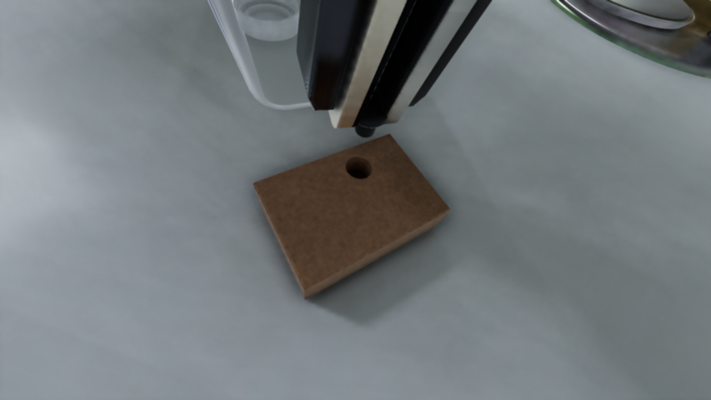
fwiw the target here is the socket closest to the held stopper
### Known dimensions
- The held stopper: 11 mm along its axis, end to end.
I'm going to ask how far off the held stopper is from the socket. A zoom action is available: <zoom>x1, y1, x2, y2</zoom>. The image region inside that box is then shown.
<zoom>300, 70, 450, 220</zoom>
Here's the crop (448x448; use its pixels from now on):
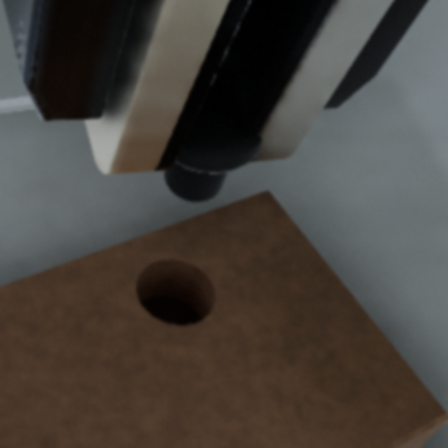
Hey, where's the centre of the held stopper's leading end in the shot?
(192, 181)
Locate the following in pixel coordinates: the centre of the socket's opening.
(176, 291)
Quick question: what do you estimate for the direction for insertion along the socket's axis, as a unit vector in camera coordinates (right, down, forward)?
[-0.14, 0.49, 0.86]
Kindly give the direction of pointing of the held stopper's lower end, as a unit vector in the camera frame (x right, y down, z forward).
[-0.13, 0.38, 0.92]
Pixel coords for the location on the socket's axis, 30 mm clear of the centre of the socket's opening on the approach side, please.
(236, 59)
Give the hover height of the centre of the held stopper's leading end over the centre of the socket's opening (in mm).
11.8 mm
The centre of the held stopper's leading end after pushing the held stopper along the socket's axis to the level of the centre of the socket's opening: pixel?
(174, 256)
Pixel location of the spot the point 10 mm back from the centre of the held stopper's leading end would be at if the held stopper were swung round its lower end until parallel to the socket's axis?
(212, 101)
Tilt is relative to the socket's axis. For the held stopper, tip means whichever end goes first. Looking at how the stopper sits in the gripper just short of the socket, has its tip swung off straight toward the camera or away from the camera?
Its tip has swung 7.5° away from the camera.
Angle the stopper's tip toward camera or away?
toward
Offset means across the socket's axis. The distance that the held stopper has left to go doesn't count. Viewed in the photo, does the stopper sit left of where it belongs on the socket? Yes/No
Yes
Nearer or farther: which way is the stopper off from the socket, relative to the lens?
Farther
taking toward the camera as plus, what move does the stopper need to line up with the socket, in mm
+4.7 mm
